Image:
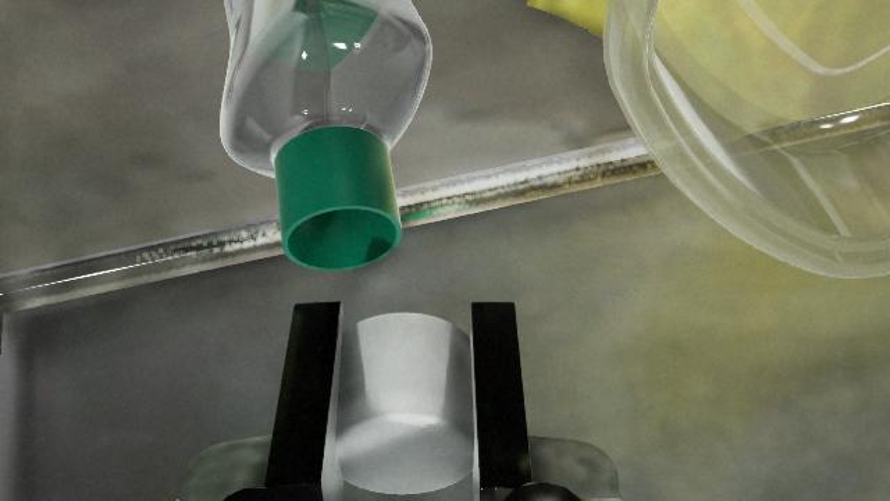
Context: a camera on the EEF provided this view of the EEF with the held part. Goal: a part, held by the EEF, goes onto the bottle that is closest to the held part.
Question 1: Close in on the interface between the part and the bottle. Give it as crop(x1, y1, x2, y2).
crop(140, 71, 570, 501)
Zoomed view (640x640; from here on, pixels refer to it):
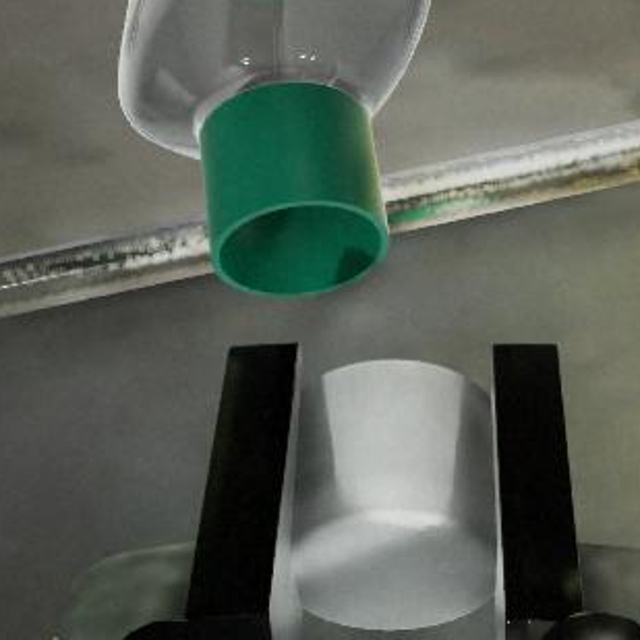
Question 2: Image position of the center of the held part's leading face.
(391, 423)
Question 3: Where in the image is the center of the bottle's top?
(301, 251)
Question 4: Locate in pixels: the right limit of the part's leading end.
(498, 418)
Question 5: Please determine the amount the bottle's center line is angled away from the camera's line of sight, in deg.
58
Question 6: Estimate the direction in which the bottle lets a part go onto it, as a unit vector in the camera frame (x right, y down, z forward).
[-0.16, -0.85, 0.51]
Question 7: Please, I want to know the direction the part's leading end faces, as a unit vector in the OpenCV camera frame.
[-0.03, -0.75, 0.66]
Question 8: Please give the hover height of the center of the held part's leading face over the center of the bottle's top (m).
0.0217
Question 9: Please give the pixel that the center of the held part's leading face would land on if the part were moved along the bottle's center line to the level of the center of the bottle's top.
(364, 253)
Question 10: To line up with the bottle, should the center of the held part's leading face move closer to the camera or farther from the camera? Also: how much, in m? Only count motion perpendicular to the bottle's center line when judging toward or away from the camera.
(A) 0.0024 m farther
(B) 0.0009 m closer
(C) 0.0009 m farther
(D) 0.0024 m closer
D
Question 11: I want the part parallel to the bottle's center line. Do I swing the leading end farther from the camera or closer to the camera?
closer
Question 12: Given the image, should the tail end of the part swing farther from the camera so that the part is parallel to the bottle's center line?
yes
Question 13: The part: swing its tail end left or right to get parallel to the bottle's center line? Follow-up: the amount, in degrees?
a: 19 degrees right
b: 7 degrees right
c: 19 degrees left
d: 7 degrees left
b
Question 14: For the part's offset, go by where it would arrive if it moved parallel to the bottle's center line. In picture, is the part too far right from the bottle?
Yes
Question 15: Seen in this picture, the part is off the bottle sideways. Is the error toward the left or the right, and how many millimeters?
Toward the right, 7.0 mm
